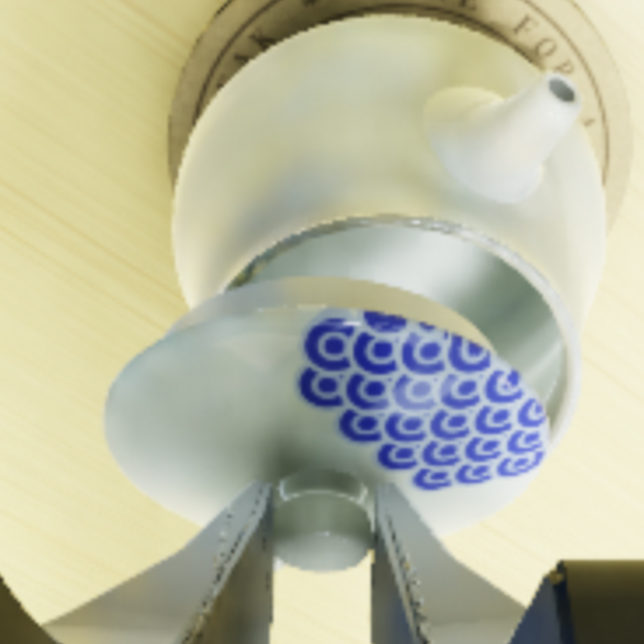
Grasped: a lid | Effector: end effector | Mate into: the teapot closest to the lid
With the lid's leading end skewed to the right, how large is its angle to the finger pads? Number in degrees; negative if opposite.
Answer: 0
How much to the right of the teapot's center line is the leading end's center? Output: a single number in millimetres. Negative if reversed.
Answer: -9
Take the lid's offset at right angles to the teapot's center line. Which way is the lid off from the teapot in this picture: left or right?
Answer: left
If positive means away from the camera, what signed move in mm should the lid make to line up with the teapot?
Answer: +9 mm
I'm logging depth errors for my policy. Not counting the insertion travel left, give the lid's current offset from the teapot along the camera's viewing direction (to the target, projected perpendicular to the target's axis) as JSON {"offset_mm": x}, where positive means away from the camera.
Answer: {"offset_mm": -9}
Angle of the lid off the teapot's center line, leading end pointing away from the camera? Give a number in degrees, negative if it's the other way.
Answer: -18
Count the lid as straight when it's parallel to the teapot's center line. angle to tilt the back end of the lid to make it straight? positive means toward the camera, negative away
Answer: +18°
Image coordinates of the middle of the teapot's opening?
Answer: (389, 387)
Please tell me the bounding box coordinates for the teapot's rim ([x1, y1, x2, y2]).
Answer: [208, 228, 567, 516]
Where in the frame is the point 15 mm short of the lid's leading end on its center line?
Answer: (323, 471)
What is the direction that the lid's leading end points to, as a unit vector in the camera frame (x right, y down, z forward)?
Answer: [0.00, -0.82, 0.58]
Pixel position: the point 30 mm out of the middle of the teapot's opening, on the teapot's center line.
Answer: (389, 517)
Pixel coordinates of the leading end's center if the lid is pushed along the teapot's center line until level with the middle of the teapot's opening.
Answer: (330, 337)
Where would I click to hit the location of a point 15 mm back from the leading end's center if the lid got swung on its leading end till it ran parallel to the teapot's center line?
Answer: (323, 449)
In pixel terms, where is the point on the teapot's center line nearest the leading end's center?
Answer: (389, 434)
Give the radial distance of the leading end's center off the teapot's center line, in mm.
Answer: 13
